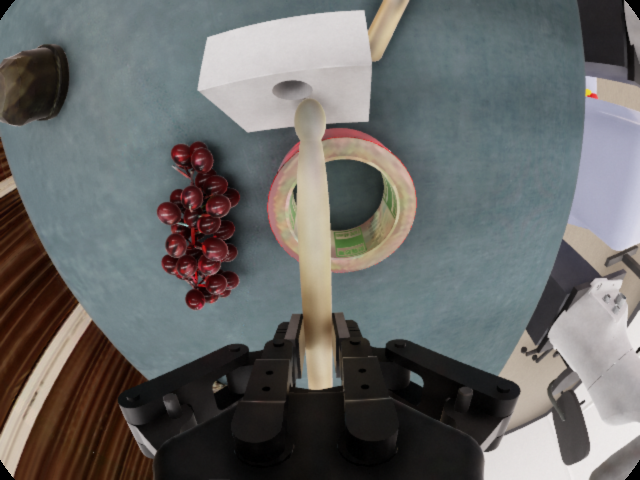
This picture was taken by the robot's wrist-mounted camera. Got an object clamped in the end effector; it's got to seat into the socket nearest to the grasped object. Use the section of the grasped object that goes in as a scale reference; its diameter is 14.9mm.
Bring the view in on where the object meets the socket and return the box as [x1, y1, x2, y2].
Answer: [230, 30, 400, 200]
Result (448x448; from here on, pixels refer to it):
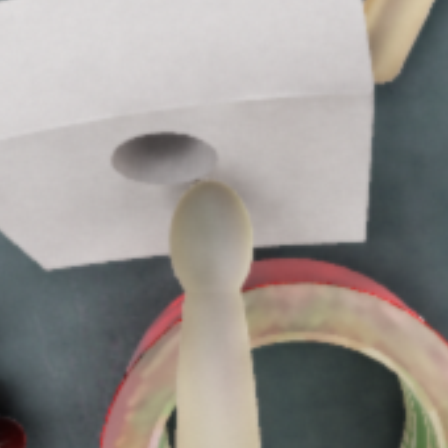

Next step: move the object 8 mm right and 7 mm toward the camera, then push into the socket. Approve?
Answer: No. That move goes the wrong way. Swing the object's tail end 15 degrees toward the camera, pivoting on its leading end. Move the object 8 mm left and 7 mm toward the camera. Then slide it straight in.

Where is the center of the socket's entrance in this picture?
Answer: (164, 160)

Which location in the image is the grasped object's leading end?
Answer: (209, 180)

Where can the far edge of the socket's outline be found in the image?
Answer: (165, 184)

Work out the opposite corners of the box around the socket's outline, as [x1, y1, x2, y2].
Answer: [110, 132, 217, 184]

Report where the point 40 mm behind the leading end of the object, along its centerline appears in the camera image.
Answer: (216, 398)

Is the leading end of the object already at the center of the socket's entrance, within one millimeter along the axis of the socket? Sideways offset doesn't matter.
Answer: yes

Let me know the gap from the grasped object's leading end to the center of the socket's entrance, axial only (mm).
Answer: 0 mm

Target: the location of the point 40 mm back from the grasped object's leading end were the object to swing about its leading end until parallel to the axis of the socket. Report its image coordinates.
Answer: (212, 394)

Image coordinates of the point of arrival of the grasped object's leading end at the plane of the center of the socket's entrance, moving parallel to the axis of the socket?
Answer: (209, 178)
